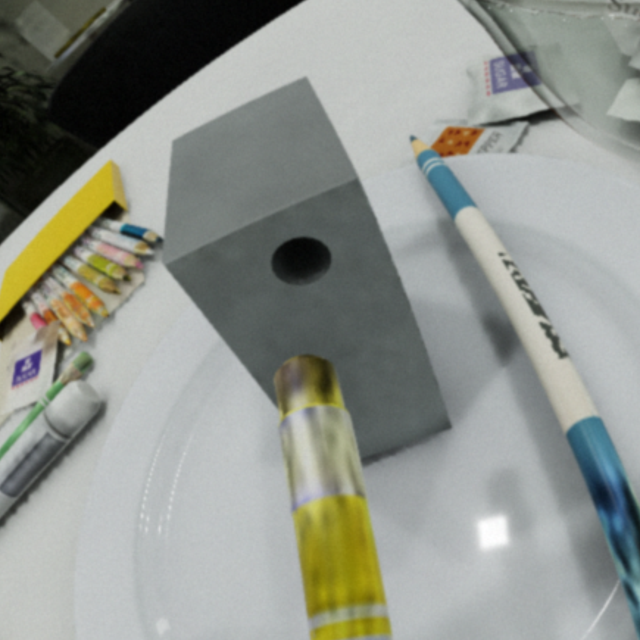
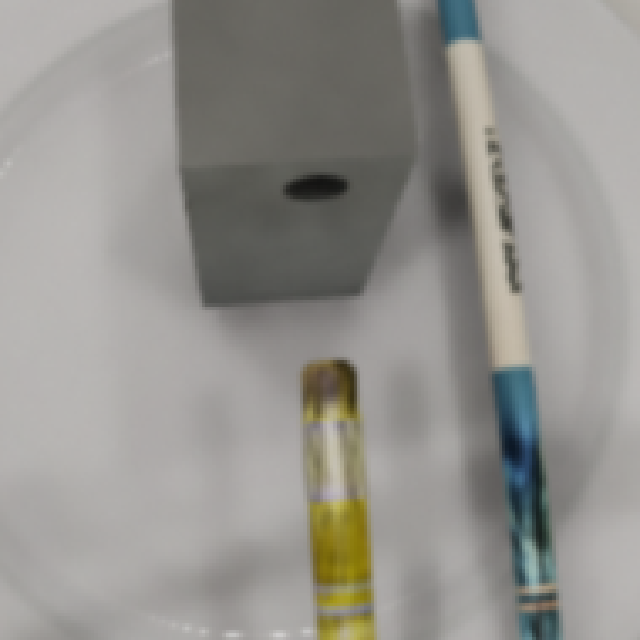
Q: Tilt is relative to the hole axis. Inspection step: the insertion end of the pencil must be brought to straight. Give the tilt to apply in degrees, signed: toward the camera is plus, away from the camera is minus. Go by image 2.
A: -6°
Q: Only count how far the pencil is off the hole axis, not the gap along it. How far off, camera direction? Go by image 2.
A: 5.4 mm too close to the camera.
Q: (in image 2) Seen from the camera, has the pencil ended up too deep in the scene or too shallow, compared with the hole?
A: Too shallow
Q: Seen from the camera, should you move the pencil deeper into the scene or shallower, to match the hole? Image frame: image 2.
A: Deeper
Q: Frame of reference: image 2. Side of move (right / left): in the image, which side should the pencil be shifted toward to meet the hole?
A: Right
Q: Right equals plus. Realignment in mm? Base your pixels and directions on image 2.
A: 0.7 mm
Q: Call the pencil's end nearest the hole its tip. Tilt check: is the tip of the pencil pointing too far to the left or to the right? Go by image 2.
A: right
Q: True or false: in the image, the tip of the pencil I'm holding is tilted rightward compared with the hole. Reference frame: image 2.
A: True
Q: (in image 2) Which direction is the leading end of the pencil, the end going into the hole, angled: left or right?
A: right
